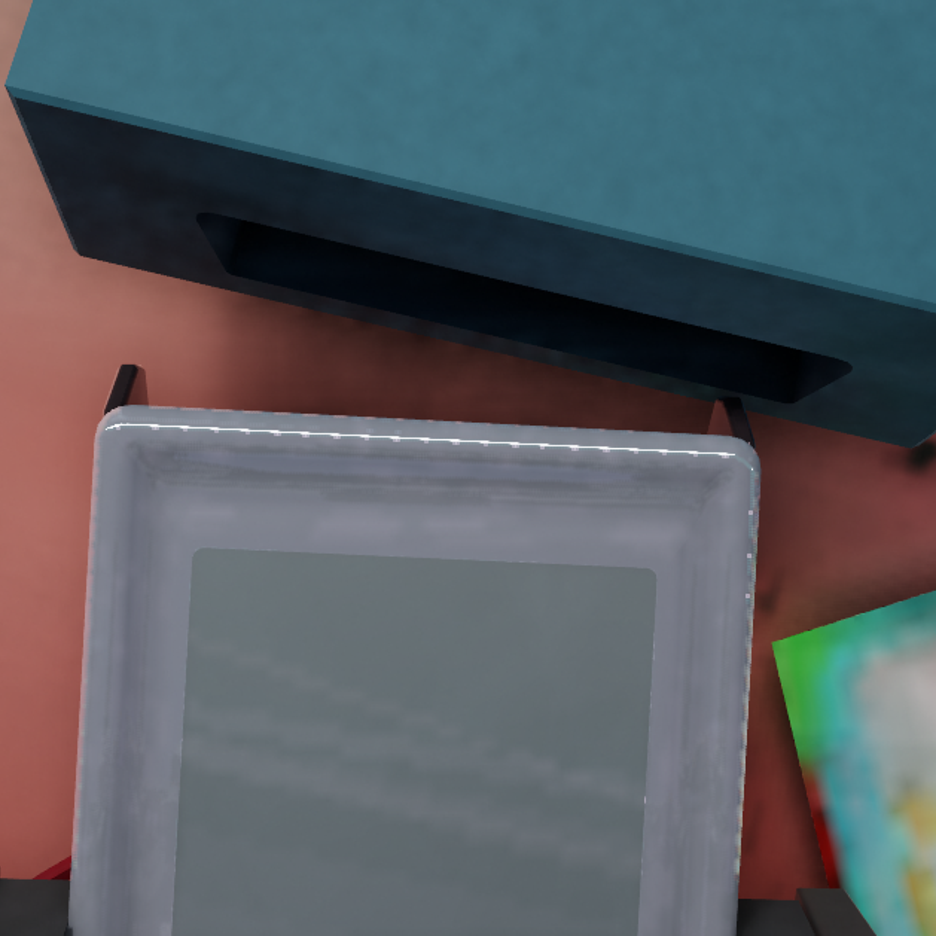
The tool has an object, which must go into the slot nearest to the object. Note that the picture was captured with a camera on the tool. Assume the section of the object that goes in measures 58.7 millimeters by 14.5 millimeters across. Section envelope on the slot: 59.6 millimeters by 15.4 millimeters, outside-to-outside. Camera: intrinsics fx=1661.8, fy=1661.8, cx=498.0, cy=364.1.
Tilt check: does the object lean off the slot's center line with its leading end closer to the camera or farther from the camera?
closer
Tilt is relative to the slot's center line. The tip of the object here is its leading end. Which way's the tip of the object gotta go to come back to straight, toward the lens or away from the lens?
Away
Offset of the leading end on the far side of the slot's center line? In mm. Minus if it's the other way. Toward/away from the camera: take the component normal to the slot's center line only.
1.7
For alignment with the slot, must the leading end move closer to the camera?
yes
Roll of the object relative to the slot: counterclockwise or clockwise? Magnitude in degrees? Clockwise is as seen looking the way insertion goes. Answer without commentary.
clockwise, 1.1°
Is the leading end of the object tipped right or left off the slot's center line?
left
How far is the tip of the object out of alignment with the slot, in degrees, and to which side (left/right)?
9.7 degrees, left
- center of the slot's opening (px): (519,314)
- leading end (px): (434,380)
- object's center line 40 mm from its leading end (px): (410,819)
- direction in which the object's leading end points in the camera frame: [0.05, -1.00, 0.00]
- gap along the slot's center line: 7.5 mm
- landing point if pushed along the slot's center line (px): (452,305)
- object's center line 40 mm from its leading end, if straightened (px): (330,826)
